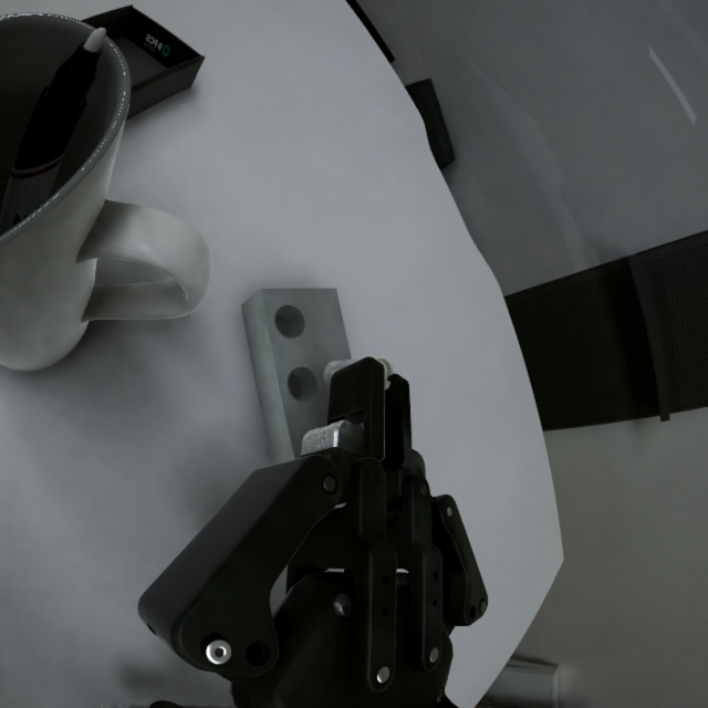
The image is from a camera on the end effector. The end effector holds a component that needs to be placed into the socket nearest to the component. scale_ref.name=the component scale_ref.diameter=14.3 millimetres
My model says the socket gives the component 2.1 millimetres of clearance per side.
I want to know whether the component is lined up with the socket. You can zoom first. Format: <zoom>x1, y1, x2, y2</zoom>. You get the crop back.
<zoom>270, 310, 400, 440</zoom>
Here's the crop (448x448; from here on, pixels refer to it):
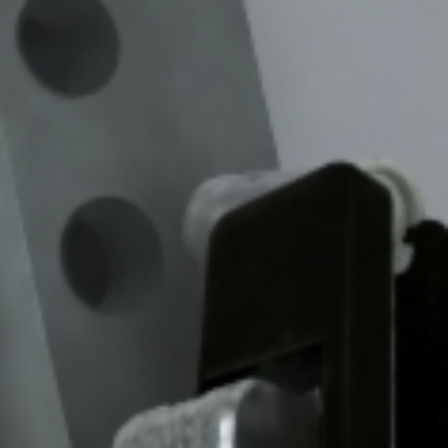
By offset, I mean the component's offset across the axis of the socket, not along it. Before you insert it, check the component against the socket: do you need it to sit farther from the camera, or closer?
Farther
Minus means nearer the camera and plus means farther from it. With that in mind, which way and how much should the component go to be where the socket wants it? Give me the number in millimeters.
+4.6 mm
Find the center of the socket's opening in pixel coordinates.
[112, 255]
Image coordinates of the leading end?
[226, 232]
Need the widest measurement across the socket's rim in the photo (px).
121 px
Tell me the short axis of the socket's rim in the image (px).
102 px
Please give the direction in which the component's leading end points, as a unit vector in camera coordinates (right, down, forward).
[-0.68, 0.11, 0.73]
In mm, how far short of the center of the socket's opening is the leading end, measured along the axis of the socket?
35.8 mm
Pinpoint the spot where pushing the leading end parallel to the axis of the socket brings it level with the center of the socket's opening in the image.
[88, 266]
